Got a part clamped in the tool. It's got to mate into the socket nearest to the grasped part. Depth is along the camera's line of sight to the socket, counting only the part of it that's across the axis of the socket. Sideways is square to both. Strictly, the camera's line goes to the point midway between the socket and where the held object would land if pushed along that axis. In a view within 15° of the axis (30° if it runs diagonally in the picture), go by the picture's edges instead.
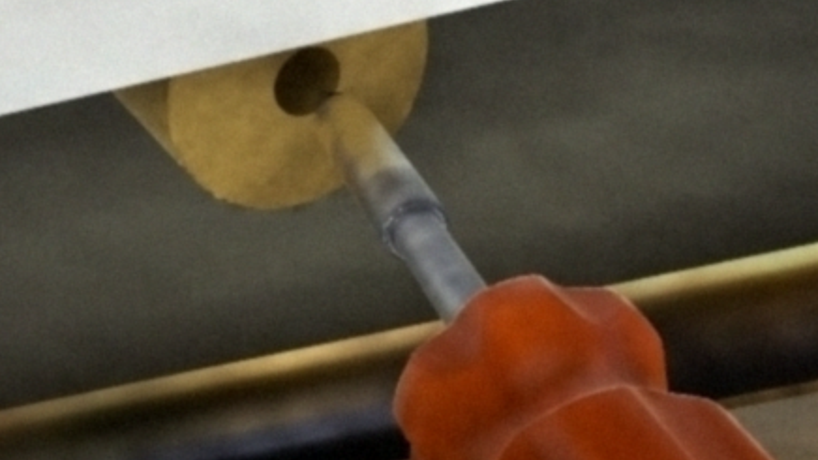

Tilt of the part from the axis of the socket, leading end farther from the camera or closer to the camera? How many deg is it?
Farther, 22 degrees
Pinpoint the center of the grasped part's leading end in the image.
x=326, y=97
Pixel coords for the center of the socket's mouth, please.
x=307, y=81
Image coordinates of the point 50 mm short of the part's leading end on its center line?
x=396, y=200
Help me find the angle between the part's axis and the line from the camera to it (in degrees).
21 degrees
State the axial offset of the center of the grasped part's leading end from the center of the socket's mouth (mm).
6.1 mm
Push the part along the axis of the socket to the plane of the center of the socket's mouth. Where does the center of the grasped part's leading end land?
x=309, y=83
